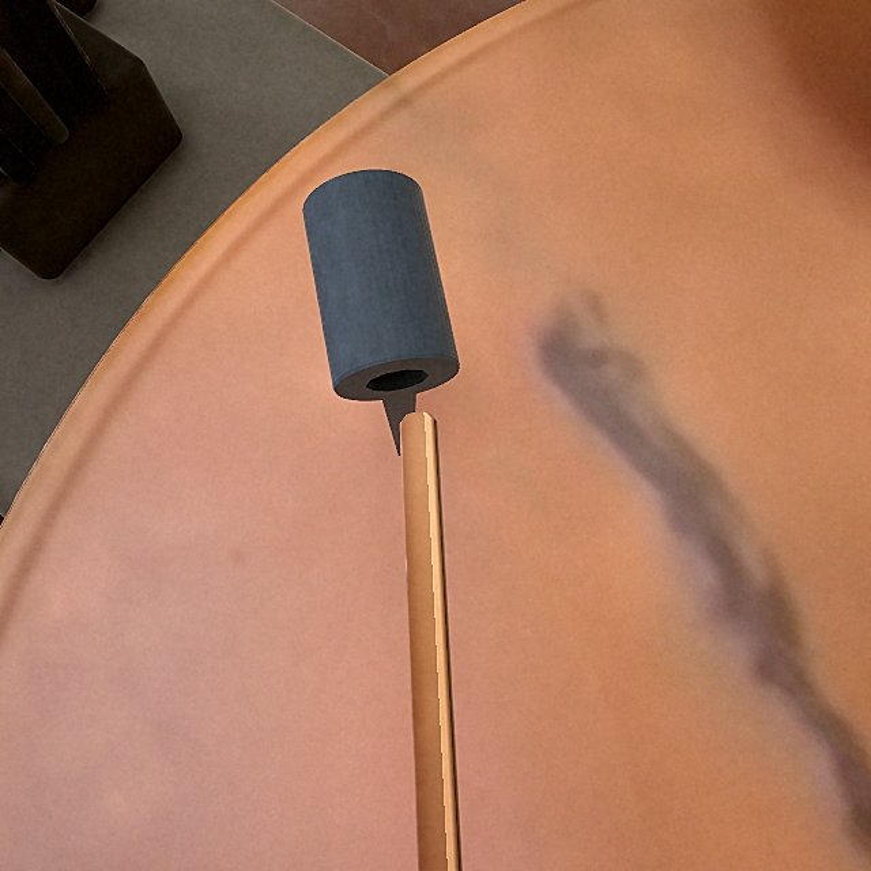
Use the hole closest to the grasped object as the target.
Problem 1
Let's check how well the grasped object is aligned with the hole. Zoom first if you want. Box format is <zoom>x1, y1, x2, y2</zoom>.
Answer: <zoom>220, 320, 540, 640</zoom>
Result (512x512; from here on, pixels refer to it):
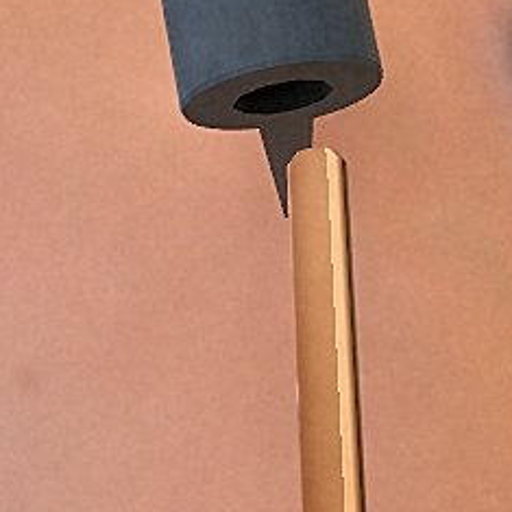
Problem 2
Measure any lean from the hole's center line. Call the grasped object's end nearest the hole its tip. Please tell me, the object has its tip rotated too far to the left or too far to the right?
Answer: Too far to the right.
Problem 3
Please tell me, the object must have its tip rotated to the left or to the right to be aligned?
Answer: To the left.
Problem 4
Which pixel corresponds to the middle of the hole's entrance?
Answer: (283, 97)
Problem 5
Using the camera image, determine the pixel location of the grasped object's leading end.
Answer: (316, 155)
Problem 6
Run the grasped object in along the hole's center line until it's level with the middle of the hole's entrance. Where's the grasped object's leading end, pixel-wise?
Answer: (300, 73)
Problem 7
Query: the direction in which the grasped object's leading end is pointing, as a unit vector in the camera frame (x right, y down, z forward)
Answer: [-0.05, -0.95, 0.32]
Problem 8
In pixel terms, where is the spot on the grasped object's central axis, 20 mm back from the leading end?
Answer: (326, 364)
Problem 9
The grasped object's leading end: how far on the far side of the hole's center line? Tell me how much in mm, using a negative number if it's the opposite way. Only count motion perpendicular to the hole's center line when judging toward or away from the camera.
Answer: -6.8
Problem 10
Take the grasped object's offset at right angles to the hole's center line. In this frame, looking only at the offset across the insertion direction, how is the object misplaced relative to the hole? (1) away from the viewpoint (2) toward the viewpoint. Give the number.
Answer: 2
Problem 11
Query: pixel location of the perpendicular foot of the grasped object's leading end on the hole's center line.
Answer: (298, 175)
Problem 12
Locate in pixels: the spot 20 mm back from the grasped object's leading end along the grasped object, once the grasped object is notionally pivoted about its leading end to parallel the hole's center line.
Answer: (358, 363)
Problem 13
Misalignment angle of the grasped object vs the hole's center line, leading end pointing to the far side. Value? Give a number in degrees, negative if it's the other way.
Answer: 6.8
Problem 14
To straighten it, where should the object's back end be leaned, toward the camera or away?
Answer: It should be leaned away from the camera.
